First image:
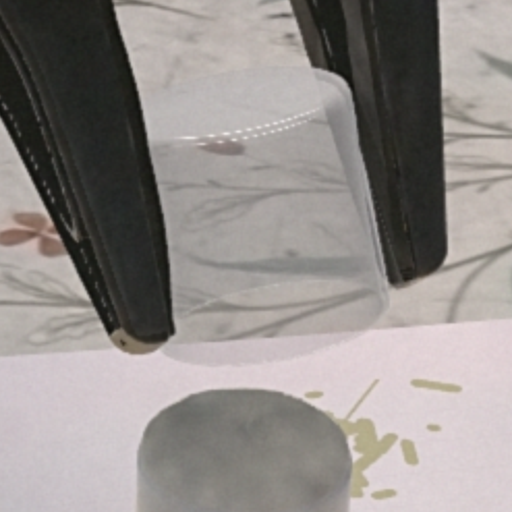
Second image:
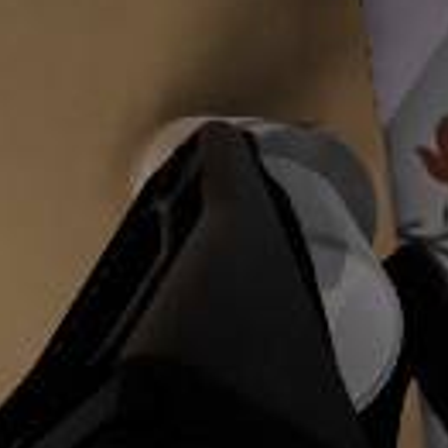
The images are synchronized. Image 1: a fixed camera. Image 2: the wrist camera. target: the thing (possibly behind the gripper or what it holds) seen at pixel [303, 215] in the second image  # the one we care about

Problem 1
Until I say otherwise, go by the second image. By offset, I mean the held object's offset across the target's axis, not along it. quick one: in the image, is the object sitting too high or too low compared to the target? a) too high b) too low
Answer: b
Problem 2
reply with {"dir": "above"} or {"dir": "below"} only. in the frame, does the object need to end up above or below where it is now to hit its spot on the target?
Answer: {"dir": "above"}
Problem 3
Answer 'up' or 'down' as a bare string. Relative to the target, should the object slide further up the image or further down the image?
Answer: up
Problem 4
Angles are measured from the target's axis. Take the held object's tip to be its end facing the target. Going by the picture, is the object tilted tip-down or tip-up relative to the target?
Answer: tip-up
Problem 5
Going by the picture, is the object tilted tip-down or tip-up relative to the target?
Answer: tip-up
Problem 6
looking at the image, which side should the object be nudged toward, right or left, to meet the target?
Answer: right
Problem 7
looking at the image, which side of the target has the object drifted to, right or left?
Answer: left
